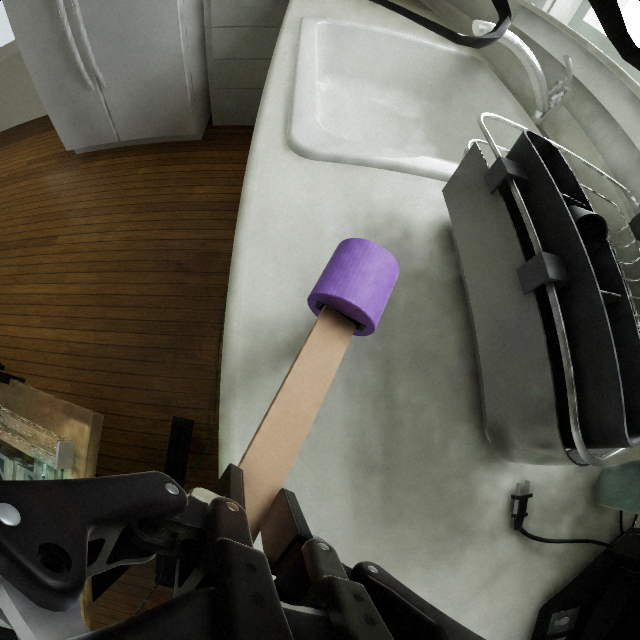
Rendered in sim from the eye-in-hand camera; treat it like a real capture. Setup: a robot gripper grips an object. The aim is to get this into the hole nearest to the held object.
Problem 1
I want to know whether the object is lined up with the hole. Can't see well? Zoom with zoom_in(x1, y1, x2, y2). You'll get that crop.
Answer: zoom_in(250, 260, 400, 410)
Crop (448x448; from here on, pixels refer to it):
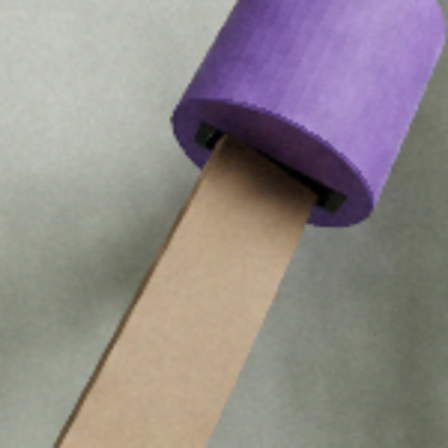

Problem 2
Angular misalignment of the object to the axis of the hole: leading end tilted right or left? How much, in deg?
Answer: 1° left

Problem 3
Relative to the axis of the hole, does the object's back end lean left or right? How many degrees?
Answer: 1° right

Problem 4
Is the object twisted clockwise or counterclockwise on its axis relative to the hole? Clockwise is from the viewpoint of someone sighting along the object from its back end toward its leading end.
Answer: clockwise

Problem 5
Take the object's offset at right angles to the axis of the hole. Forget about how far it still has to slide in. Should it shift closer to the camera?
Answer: No

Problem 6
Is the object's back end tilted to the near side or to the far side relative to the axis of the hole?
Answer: near side

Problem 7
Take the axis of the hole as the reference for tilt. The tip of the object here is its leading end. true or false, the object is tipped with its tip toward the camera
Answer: false

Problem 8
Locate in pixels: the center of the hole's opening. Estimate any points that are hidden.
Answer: (269, 168)

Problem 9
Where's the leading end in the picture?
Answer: (268, 168)

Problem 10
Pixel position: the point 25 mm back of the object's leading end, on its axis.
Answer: (218, 270)

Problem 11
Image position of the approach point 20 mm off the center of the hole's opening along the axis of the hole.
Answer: (225, 254)

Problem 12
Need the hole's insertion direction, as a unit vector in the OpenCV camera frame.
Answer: [0.44, -0.82, 0.36]

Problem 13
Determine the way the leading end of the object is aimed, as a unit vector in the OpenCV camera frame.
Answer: [0.39, -0.74, 0.55]

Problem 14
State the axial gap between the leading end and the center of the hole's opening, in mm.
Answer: 1.4

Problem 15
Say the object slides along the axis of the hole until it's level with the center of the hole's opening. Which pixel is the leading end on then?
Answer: (271, 163)

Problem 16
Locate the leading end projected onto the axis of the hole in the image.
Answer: (266, 174)
